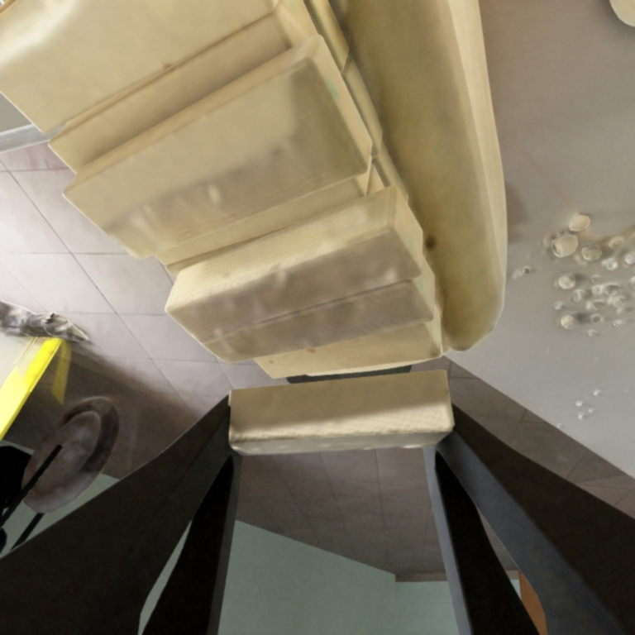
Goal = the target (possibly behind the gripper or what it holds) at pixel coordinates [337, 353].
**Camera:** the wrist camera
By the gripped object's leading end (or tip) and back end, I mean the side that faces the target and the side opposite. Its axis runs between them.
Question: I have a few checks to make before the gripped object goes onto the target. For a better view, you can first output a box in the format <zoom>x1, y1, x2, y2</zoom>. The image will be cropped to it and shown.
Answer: <zoom>210, 200, 540, 530</zoom>
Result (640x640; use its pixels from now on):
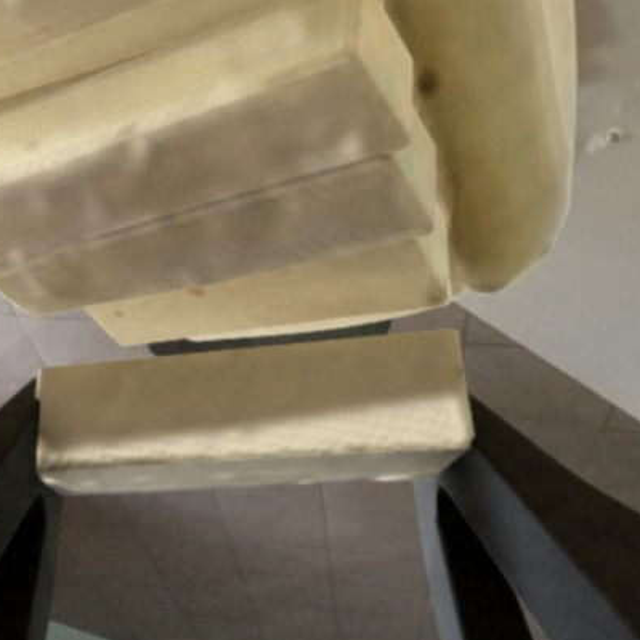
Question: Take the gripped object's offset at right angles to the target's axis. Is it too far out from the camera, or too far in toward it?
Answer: Too far out from the camera, 2 mm.
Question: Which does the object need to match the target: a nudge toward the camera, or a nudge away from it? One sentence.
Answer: It needs a nudge toward the camera.
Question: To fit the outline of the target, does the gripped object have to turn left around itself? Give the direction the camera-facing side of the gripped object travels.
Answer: Yes
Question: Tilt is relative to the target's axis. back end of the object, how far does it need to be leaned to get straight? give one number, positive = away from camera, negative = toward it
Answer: -10°
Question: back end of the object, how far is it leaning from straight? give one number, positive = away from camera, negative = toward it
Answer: +10°
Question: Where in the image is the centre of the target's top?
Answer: x=246, y=297
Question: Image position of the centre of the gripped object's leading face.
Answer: x=236, y=370
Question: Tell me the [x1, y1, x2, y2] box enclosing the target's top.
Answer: [60, 228, 452, 349]
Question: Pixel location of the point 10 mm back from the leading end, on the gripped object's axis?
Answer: x=239, y=452
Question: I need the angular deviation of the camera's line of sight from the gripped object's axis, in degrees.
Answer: 72 degrees
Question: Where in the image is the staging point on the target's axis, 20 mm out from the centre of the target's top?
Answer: x=223, y=443
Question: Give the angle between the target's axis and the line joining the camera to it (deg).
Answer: 57 degrees
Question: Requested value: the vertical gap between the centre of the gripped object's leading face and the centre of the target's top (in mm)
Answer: 10 mm
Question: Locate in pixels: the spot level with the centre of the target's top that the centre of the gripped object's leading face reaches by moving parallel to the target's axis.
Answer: x=247, y=306
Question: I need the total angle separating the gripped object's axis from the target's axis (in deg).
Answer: 14 degrees
